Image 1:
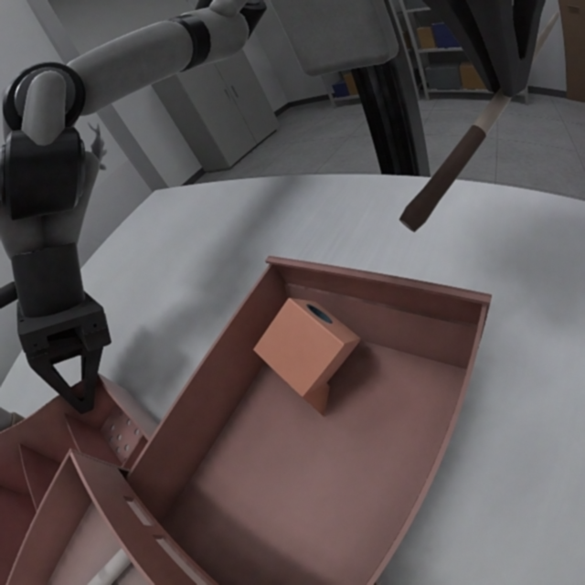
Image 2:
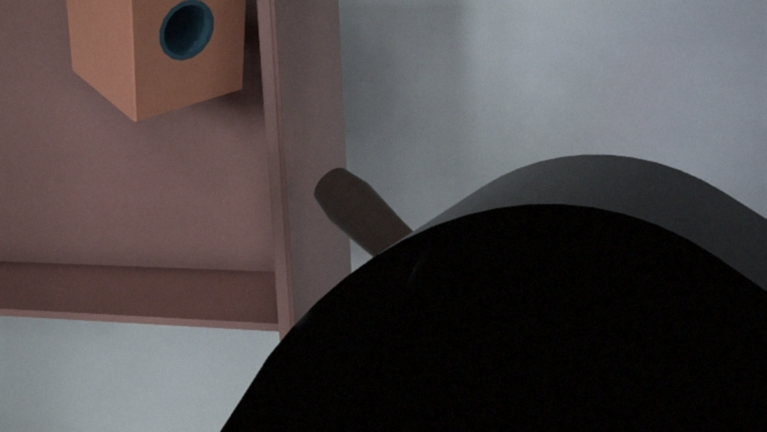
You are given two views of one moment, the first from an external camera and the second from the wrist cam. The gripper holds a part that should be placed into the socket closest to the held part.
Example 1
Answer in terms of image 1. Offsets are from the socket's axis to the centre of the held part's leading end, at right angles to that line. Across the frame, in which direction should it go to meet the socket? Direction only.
left

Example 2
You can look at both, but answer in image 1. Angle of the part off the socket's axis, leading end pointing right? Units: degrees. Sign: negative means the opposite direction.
-5

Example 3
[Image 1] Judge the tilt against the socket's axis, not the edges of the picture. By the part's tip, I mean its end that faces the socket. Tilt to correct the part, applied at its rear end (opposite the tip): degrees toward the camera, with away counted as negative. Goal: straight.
-4°

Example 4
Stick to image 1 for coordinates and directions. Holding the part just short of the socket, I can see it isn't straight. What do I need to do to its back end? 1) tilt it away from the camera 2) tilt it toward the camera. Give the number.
1

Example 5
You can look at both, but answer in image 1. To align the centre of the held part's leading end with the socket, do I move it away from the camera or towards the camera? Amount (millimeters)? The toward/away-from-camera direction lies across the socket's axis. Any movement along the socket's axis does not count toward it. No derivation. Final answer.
3.7 mm away

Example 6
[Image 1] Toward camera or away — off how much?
3.7 mm toward the camera.
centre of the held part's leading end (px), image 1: (406, 225)
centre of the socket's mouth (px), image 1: (319, 313)
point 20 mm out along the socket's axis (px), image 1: (352, 267)
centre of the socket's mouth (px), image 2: (187, 30)
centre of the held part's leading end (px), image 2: (331, 185)
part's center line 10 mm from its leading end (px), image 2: (371, 223)
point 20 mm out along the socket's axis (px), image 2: (256, 78)
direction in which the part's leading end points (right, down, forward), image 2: [-0.64, -0.59, 0.50]
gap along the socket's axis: 42.1 mm
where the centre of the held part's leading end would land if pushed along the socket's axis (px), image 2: (179, 72)
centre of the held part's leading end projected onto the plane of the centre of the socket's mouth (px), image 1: (334, 327)

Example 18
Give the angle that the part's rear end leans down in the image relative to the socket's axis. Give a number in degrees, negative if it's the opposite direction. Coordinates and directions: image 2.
+6

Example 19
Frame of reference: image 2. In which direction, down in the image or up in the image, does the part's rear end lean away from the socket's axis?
down
